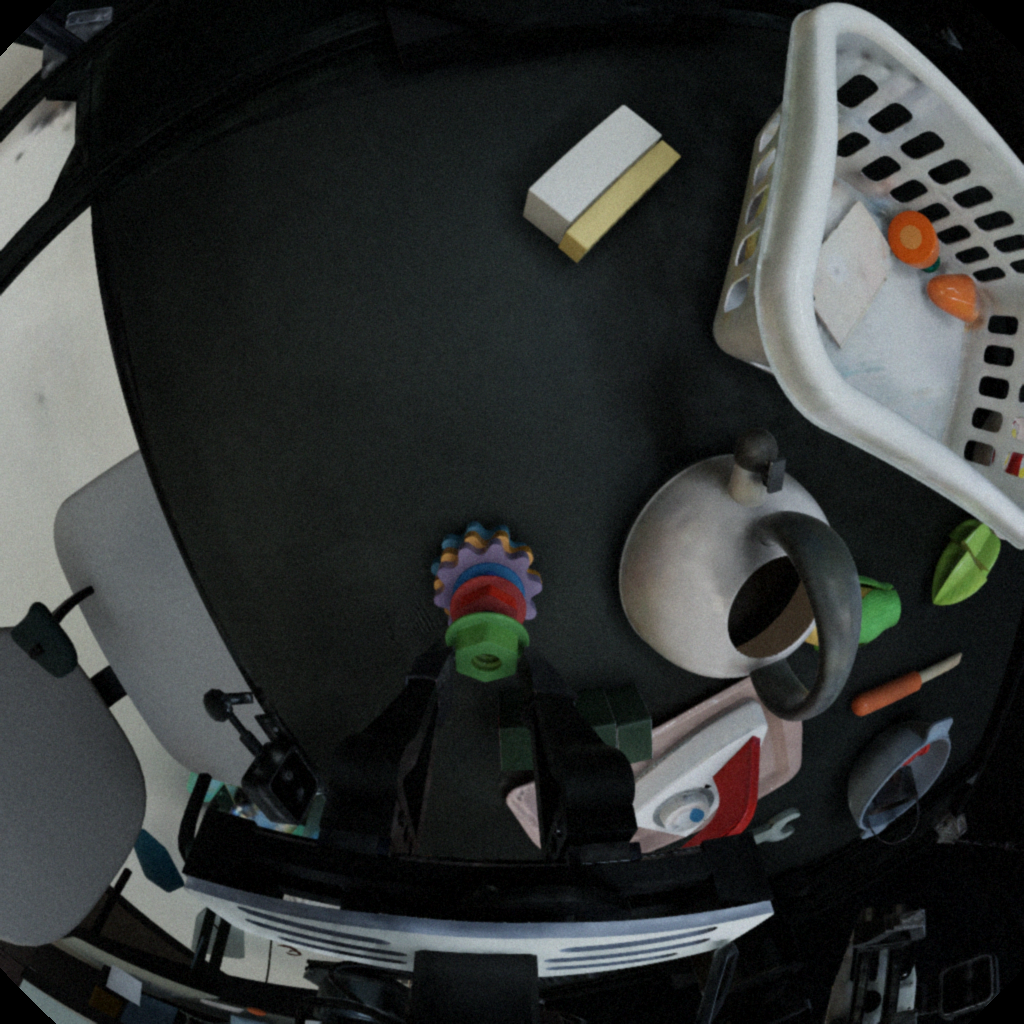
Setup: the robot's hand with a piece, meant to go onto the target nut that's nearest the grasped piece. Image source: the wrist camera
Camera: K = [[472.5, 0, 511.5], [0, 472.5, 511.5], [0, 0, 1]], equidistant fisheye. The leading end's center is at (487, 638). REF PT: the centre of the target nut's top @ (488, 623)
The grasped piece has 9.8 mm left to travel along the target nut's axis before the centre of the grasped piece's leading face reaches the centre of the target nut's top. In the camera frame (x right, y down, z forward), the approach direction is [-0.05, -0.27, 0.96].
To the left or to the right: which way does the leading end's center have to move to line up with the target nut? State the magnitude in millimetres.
0 mm

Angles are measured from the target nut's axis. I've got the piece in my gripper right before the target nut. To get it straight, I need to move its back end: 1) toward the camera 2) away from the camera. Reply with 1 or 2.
1

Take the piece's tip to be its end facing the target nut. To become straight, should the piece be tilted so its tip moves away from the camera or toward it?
It should be tilted so its tip moves away from the camera.

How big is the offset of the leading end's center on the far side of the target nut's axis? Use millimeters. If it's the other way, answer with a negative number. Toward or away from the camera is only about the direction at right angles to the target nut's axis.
2

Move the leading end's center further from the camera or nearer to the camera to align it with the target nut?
nearer
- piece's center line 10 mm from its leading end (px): (486, 657)
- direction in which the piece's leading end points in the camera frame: [0.00, -0.58, 0.81]
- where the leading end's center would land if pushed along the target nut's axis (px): (487, 626)
